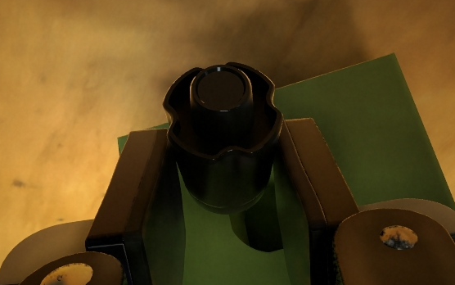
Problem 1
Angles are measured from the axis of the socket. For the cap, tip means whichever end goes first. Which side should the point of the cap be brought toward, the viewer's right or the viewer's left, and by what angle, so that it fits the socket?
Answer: The viewer's right, 13°
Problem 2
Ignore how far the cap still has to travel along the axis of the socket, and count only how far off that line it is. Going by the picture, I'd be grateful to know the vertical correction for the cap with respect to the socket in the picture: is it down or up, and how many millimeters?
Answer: Down, 1.6 mm
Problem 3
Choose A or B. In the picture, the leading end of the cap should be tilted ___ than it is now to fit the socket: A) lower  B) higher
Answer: B
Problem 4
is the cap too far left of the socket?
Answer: yes
